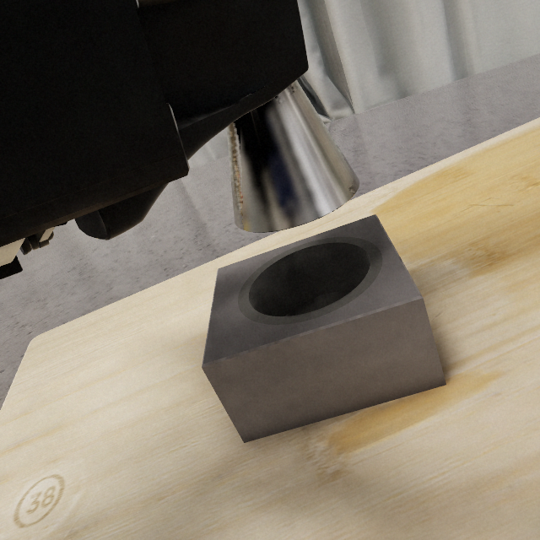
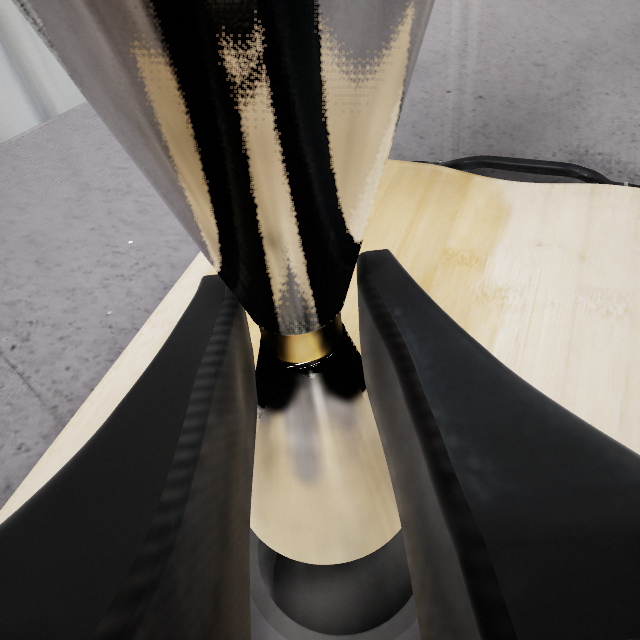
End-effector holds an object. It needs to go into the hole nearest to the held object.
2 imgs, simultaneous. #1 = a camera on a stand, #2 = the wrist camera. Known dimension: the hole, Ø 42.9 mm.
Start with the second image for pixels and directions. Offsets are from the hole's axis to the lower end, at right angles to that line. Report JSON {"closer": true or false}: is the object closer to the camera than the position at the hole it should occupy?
{"closer": false}

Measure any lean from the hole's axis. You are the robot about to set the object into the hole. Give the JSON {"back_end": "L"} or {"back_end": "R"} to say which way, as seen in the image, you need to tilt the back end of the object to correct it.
{"back_end": "L"}

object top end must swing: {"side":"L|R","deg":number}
{"side":"L","deg":1.7}

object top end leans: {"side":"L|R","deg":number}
{"side":"R","deg":1.7}
